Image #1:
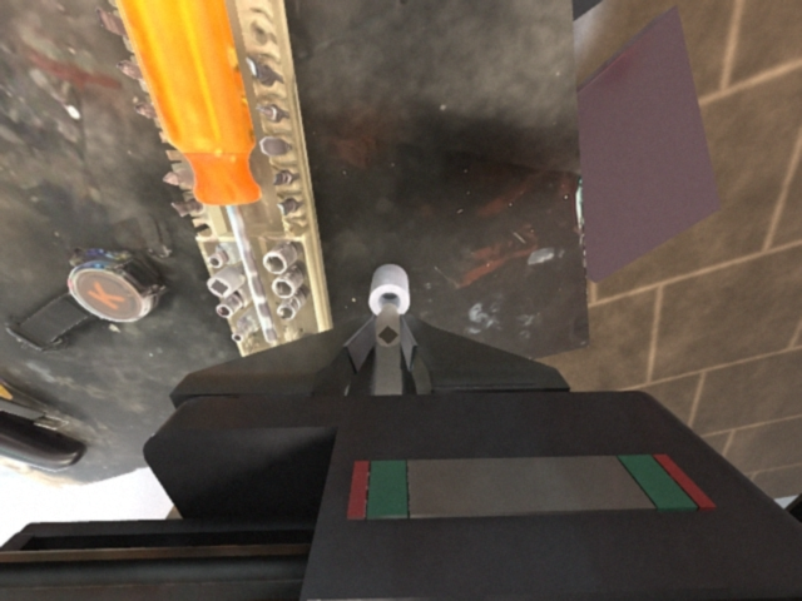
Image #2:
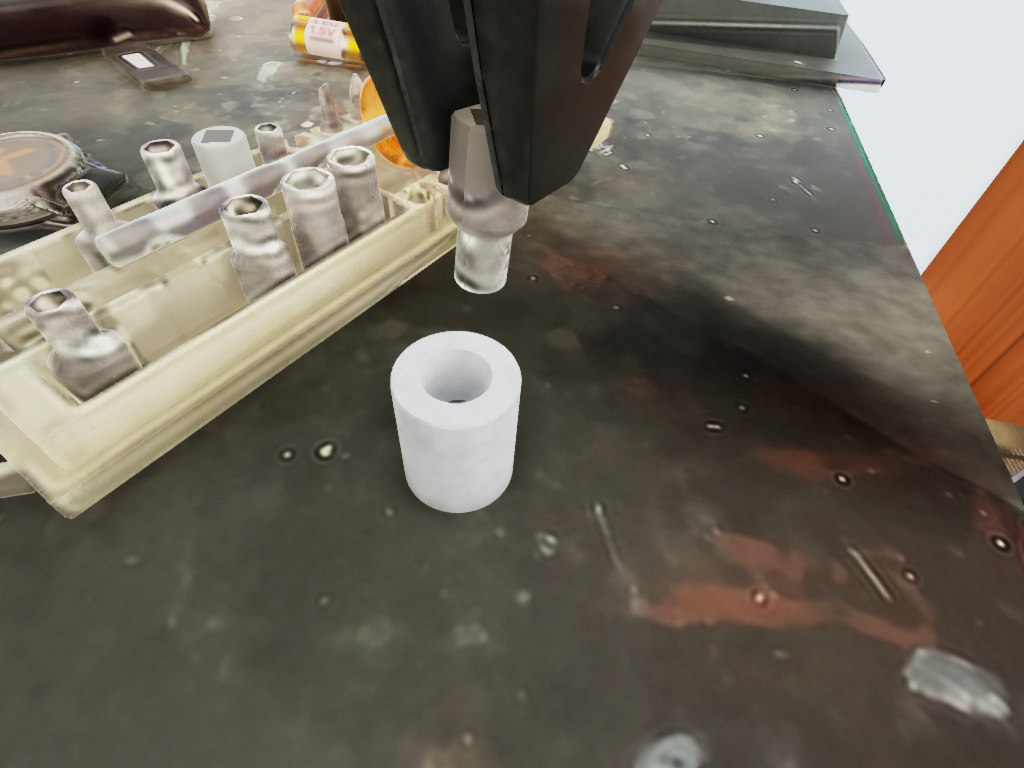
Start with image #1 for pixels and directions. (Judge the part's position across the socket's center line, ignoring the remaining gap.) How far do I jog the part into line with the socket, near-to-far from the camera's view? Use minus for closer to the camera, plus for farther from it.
+6.0 mm
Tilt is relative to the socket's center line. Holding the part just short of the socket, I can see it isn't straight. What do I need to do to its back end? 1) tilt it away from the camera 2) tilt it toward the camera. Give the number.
1
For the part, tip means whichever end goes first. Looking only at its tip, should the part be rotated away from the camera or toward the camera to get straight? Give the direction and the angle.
Toward the camera, 7°
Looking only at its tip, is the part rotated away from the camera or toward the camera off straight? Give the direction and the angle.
Away from the camera, 7°
